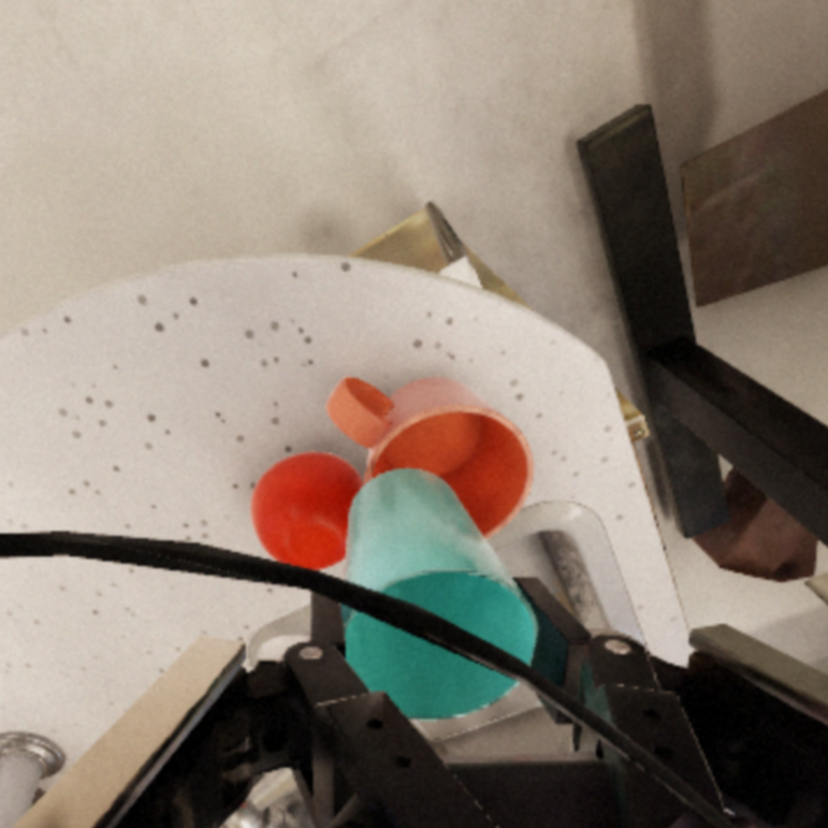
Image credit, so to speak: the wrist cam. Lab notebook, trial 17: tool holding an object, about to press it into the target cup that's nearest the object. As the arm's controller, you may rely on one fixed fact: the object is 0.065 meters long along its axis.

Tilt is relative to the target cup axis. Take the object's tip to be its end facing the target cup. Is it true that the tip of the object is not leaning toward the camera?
Yes
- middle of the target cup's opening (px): (448, 485)
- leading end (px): (403, 517)
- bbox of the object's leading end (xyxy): [348, 466, 459, 562]
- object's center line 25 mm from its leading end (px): (414, 558)
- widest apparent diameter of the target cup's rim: 161 px
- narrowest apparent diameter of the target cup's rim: 129 px
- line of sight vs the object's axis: 31 degrees
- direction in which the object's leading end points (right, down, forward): [-0.02, -0.53, 0.85]
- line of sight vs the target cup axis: 34 degrees
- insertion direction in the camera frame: [-0.03, -0.60, 0.80]
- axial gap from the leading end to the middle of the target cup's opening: 1.11 cm
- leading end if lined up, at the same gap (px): (455, 503)
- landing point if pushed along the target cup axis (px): (399, 498)
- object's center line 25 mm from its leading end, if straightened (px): (414, 564)
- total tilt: 5 degrees
